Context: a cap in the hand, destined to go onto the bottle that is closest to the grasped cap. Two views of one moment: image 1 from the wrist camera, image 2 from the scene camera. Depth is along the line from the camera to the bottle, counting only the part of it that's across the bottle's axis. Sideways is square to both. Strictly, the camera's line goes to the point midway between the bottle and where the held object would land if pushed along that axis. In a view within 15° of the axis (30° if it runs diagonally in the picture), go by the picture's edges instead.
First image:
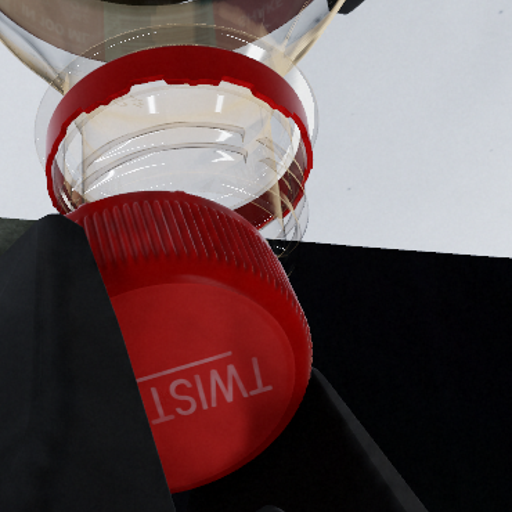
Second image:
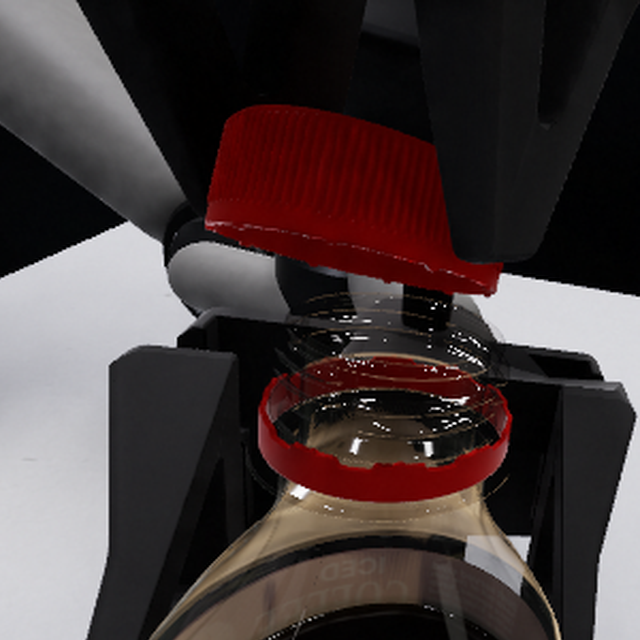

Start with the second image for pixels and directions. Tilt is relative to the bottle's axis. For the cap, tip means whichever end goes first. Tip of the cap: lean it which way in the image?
Right

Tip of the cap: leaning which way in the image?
Left

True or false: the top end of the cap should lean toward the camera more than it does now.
True

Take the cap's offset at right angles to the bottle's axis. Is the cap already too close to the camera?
Yes

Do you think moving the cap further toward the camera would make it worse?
Yes

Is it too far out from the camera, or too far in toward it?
Too far in toward the camera, 0.7 mm.

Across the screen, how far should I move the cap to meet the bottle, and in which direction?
4.7 mm to the right
